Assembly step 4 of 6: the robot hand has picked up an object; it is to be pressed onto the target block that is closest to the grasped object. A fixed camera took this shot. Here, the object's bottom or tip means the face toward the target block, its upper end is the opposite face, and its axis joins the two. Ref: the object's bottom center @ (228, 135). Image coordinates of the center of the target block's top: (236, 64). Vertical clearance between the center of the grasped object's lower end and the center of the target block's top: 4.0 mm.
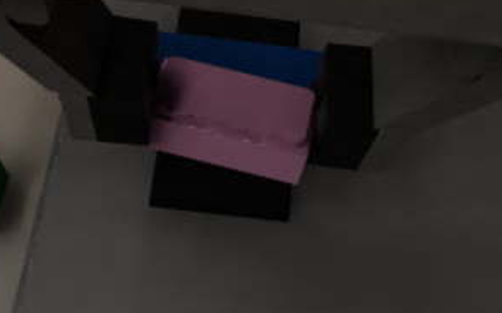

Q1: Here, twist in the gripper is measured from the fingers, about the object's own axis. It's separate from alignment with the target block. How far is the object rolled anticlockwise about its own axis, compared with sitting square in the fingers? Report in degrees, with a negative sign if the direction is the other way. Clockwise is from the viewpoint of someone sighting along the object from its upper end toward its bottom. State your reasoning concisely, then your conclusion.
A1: Across its bottom, its midline runs from (154, 116) to (304, 154)
Square in the fingers, that would run from (151, 126) to (305, 144)
So it's rolled about 10° clockwise
Answer: -10
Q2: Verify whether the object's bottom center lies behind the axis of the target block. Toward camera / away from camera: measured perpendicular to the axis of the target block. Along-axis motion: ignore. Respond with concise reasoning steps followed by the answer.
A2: Bottom at (228, 135), target block at (236, 64)
Gap along the axis ≈ 4.0 mm
Pushed straight on, it lands at (227, 145)
Its miss has a component of 81.6 px toward the viewer
Scale that way ≈ 3.81 px/mm
Offset = 81.6 / 3.81 = 21.4 mm
Answer: no
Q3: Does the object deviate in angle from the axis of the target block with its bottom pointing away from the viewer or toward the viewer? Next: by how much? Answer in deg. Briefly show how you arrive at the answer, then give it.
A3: If it were straight, the object would be seen about 31° from end-on
It's seen about 39° from end-on
Its upper end leans 39 - 31 = 8° away from the viewer, so its bottom points toward the viewer
Answer: toward, 8 deg
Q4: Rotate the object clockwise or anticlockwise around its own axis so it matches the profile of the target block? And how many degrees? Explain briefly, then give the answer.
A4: Across its bottom, its midline runs from (154, 116) to (304, 154)
Matched to the target block, that would run from (151, 125) to (305, 145)
So it's rolled about 9° clockwise
Answer: anticlockwise, 9 deg
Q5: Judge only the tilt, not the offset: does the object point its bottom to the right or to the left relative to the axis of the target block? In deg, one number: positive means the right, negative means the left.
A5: 0
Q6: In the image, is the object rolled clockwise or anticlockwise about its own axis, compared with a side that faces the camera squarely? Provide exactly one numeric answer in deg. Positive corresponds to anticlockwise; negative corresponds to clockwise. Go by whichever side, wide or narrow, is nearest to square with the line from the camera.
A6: -7
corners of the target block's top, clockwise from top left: (140, 27), (336, 51), (335, 101), (130, 77)
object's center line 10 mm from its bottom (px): (234, 102)
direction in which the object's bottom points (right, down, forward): [-0.09, 0.49, 0.87]
